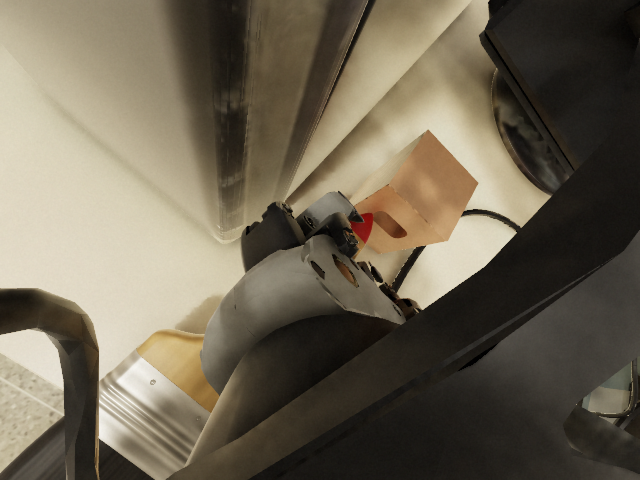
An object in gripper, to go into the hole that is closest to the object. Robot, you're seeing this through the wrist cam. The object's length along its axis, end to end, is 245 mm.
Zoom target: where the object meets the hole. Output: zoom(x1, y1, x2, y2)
zoom(330, 160, 430, 260)
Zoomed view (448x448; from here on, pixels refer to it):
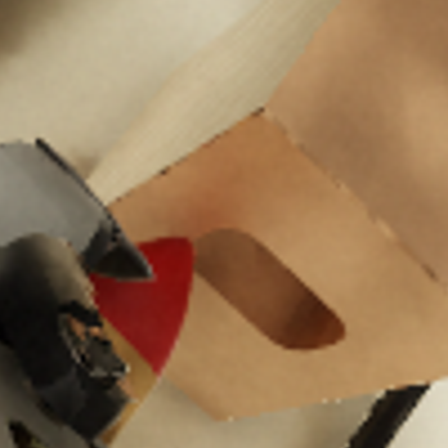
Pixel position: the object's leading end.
[185, 241]
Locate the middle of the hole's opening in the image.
[263, 292]
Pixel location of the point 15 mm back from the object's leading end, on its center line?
[135, 300]
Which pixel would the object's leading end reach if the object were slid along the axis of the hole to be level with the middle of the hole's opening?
[188, 238]
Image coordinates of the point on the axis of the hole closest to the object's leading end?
[260, 296]
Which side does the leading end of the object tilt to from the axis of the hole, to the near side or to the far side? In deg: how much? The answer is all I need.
1° to the far side
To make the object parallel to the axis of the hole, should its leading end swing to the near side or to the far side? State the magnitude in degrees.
1° to the near side
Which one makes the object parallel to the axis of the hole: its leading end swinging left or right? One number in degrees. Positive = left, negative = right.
5
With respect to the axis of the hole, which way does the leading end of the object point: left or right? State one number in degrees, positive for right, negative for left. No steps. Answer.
5
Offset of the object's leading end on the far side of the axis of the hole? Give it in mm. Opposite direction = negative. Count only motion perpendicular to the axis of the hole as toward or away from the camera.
-1.7
